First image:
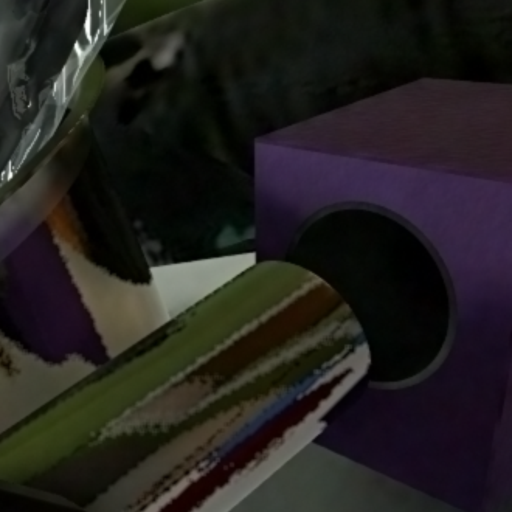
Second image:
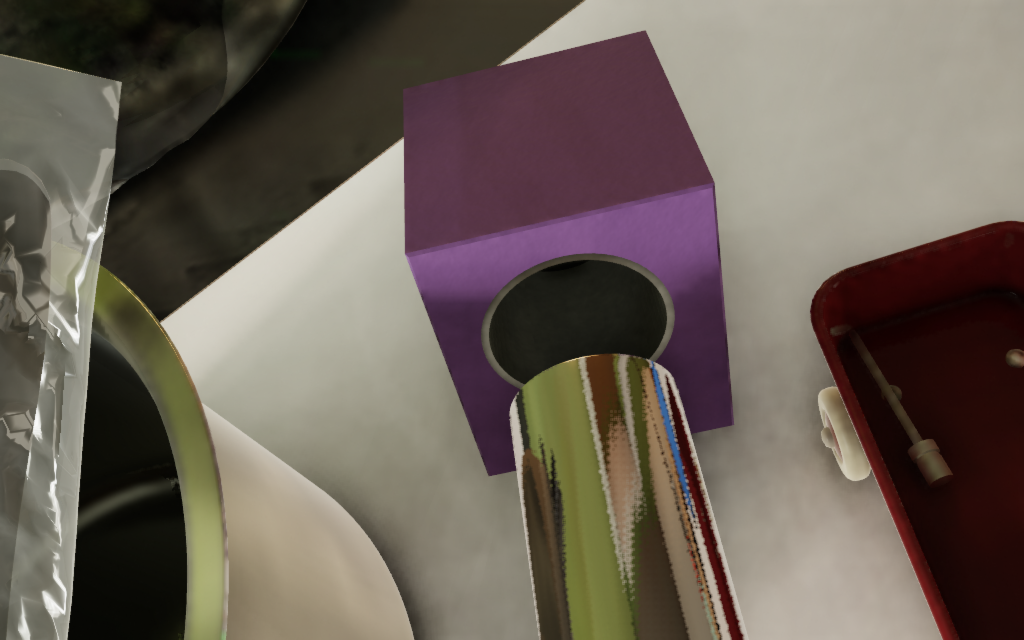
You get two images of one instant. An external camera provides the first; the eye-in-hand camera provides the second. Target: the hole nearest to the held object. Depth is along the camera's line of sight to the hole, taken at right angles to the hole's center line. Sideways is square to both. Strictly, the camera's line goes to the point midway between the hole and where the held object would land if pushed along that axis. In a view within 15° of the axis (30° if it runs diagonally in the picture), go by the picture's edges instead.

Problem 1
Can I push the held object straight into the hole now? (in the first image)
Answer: No. Swing the held object's tail end 6° toward the top of the picture and 5° nearer to the camera, pivoting on its leading end. Then push it straight in.
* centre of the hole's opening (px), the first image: [362, 298]
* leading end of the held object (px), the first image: [298, 337]
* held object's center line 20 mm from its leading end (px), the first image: [215, 399]
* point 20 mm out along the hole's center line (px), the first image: [290, 339]
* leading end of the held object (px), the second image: [593, 405]
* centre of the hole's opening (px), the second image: [578, 330]
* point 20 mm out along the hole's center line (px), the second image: [595, 413]
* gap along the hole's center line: 18 mm
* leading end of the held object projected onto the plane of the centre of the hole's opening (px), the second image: [578, 332]
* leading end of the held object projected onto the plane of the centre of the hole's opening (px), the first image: [362, 300]
